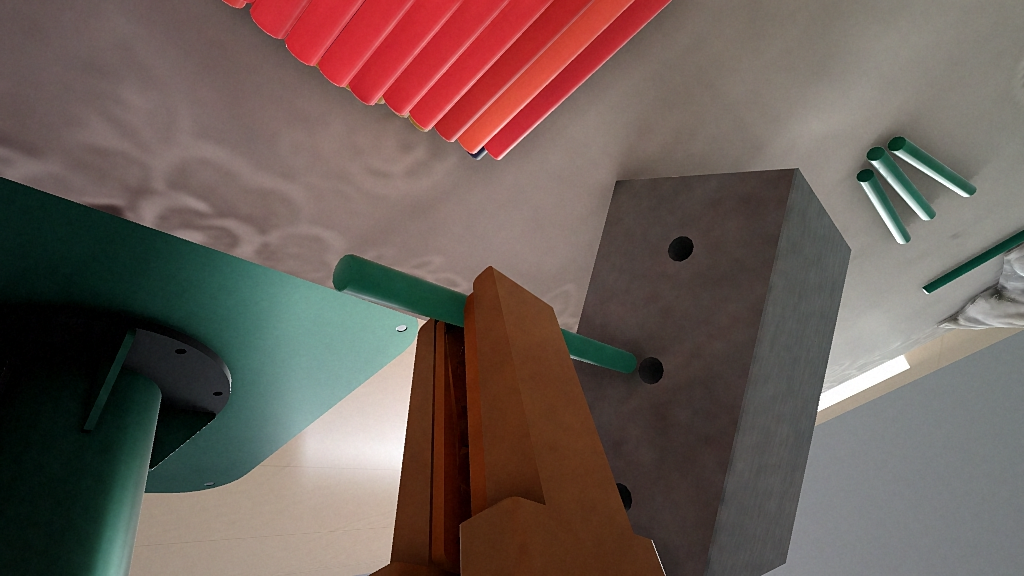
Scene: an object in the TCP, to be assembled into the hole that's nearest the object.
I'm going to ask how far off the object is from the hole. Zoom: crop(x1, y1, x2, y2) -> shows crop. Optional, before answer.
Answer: crop(590, 290, 740, 440)
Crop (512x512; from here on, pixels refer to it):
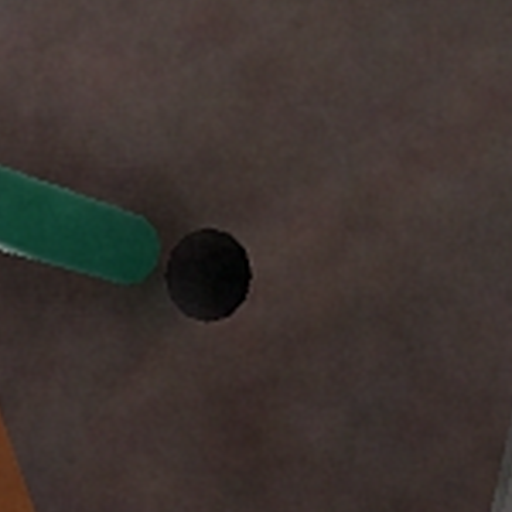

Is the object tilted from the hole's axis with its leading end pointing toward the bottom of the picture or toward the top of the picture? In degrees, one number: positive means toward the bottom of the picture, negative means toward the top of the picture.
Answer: +1

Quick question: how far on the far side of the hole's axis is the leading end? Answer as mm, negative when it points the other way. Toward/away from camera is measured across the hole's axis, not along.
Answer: +5.9

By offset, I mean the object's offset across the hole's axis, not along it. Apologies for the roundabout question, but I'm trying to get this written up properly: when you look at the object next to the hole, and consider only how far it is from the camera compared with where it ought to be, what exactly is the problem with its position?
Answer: It's too far from the camera

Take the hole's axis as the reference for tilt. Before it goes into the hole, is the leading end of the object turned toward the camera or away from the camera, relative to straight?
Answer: away

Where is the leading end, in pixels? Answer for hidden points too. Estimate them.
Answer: (129, 249)

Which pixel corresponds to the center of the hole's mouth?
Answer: (207, 274)

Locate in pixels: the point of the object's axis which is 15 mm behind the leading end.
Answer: (18, 214)

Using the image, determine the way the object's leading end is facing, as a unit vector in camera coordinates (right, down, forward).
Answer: [0.65, 0.27, 0.71]

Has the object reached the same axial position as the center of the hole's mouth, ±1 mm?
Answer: yes

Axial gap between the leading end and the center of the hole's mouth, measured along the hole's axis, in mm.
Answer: 0.6 mm

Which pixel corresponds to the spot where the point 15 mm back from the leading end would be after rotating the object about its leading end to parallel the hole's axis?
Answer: (4, 215)

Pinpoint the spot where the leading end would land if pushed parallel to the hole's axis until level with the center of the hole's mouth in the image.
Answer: (133, 250)
